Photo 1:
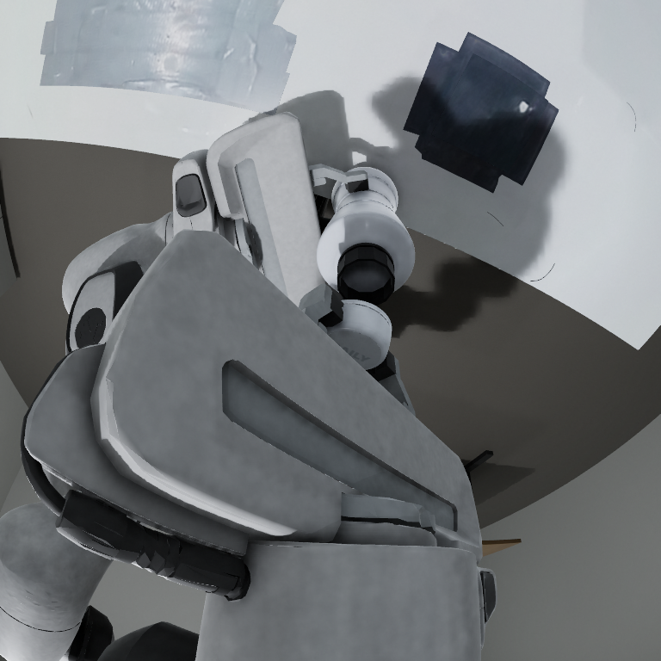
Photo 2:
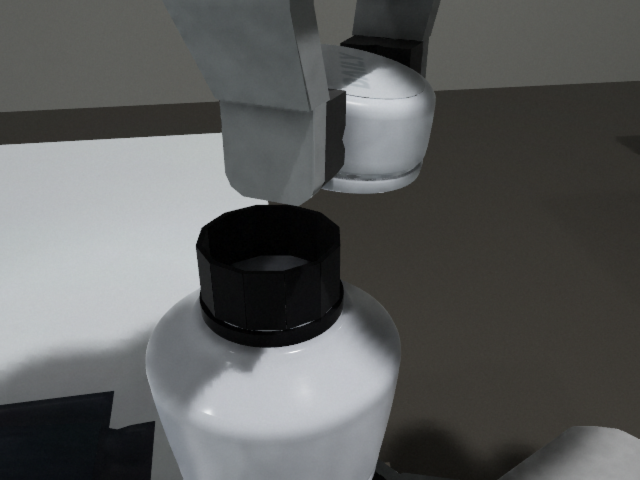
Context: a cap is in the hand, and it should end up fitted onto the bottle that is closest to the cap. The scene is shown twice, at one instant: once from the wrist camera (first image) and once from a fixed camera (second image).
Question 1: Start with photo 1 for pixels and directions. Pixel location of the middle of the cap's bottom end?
[356, 325]
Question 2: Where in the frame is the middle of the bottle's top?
[365, 284]
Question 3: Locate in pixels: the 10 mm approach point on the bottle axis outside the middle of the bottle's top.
[365, 293]
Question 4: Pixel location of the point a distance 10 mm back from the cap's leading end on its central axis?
[353, 338]
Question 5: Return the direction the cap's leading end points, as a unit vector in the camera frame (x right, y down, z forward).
[0.21, -0.74, 0.64]
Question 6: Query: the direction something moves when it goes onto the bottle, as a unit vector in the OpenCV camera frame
[0.08, -0.65, 0.75]
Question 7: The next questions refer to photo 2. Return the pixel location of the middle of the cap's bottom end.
[332, 150]
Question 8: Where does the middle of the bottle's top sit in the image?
[269, 235]
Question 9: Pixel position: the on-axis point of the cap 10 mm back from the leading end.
[341, 108]
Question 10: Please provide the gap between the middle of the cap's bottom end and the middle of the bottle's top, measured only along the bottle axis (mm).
20.5 mm
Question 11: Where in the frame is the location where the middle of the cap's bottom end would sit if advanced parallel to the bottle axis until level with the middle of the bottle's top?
[332, 230]
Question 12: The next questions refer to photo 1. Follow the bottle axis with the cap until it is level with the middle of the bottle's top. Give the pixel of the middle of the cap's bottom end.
[356, 303]
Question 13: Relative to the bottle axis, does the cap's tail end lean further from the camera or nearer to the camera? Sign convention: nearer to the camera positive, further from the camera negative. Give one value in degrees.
-8
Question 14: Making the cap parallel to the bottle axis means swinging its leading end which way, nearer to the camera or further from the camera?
further
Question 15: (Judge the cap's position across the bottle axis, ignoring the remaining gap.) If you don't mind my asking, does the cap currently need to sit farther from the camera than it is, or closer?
closer
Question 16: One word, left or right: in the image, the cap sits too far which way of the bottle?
left
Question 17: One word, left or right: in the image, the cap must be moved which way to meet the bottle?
right
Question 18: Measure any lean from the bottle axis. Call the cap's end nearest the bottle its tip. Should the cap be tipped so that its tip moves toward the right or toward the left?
Its tip should move toward the left.
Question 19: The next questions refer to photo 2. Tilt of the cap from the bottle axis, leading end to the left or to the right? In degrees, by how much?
left, 11 degrees
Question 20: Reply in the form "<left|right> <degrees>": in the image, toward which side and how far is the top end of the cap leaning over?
right 11
